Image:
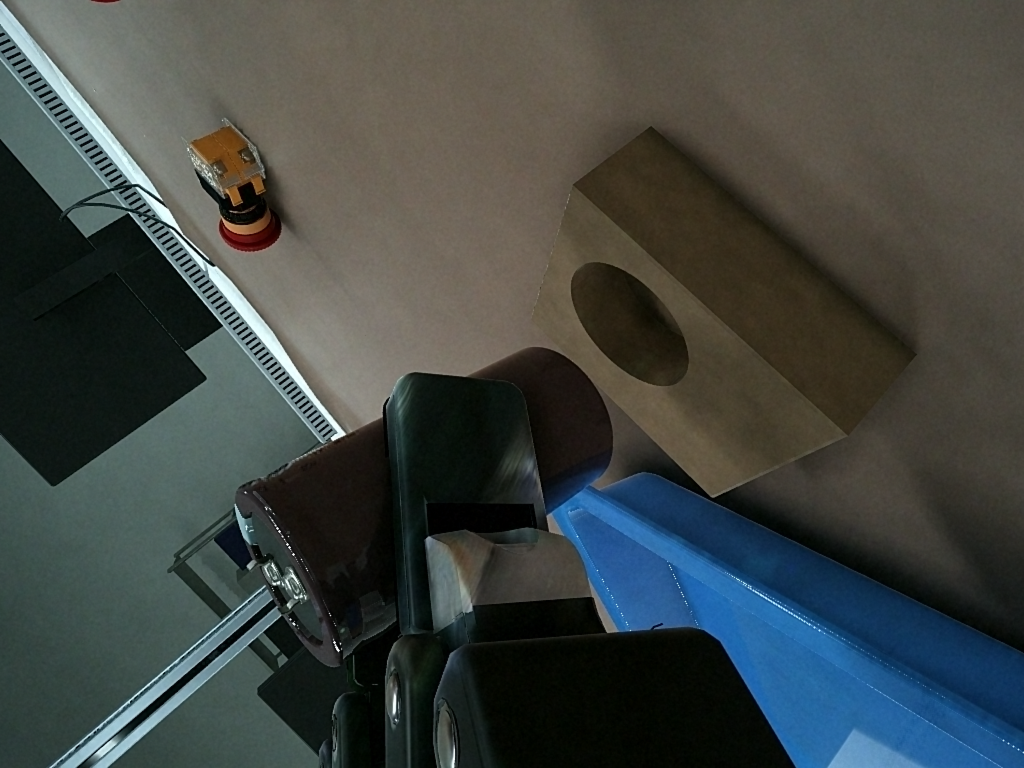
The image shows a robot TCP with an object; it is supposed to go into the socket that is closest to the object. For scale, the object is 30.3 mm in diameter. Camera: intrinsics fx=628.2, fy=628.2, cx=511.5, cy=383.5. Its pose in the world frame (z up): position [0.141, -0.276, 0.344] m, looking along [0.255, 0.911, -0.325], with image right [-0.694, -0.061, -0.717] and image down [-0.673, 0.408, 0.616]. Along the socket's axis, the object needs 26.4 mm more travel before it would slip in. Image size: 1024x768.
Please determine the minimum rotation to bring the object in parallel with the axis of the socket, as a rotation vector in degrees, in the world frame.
[-19, -6, 0]
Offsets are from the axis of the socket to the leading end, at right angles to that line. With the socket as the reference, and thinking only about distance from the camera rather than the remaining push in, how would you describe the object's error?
Closer to the camera than the target
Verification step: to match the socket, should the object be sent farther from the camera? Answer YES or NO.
YES
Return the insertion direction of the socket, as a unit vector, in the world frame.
[0.00, 0.00, -1.00]
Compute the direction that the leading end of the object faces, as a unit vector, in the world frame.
[-0.10, 0.33, -0.94]
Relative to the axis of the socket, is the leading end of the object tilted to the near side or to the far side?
far side
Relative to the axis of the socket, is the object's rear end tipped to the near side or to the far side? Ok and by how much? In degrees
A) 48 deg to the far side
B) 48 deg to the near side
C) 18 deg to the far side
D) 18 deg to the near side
D
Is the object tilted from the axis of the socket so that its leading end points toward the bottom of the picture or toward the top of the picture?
down
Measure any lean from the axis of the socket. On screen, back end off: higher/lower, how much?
Higher, 9°
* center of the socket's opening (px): [626, 326]
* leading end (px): [557, 414]
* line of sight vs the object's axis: 52 deg
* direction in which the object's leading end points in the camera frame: [0.72, -0.38, 0.58]
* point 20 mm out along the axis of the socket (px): [563, 382]
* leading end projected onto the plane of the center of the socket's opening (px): [641, 338]
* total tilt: 20 deg
